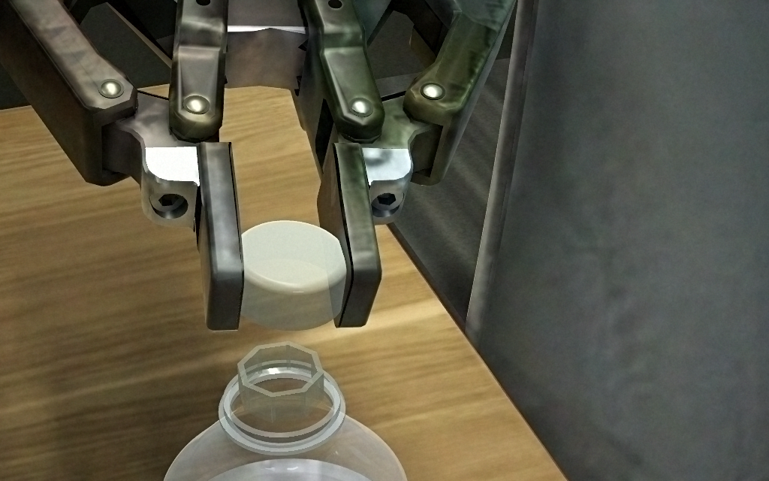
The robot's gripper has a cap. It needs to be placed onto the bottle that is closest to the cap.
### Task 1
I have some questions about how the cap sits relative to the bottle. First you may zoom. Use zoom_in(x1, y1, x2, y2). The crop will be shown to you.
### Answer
zoom_in(180, 231, 430, 481)
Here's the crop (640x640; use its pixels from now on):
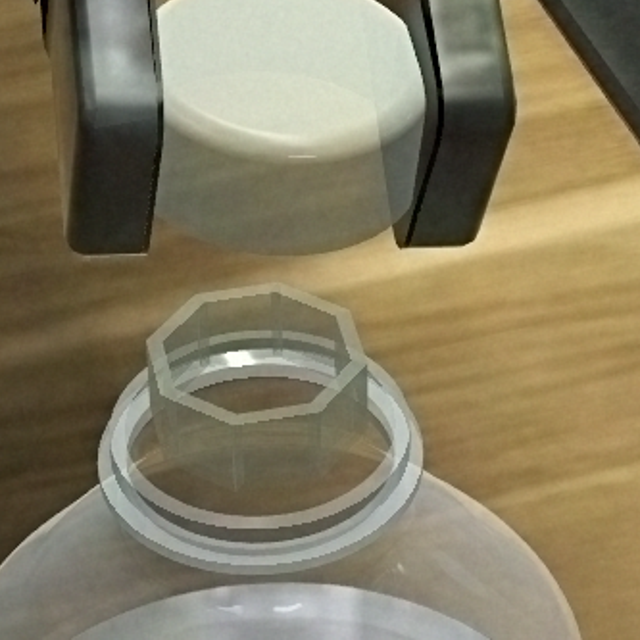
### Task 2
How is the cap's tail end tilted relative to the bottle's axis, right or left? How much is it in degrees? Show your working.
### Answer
Leading end at [273, 160]
10 mm back along its center line: [282, 66]
If it were straight, that would be at [270, 64]
The difference has a component of 12.0 px right
At about 12.0 px/mm, that's 12.0 / 12.0 = 1.0 mm
Its tail end leans asin(1.0 / 10) = 6° that way, so its leading end points left
=> Right, 6°
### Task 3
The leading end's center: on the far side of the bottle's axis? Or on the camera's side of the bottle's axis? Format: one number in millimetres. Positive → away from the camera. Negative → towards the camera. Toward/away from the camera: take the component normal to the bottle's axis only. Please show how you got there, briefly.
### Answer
Leading end at [273, 160], bottle at [256, 351]
Gap along the axis ≈ 24.3 mm
Pushed straight on, it lands at [278, 379]
Its miss has a component of 28.6 px towards the camera
Scale that way ≈ 7.19 px/mm
Offset = 28.6 / 7.19 = 4.0 mm
=> -4.0
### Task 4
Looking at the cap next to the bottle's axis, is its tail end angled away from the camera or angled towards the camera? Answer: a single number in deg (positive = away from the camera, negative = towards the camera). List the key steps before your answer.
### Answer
If it were straight, the cap would be seen about 53° from end-on
It's seen about 52° from end-on
Its tail end leans 53 - 52 = 1° towards the camera, so its leading end points away from the camera
=> -1
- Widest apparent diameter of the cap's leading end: 298 px
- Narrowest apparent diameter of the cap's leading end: 183 px
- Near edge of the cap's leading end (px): [275, 256]
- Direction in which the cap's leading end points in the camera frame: [-0.12, 0.81, 0.58]
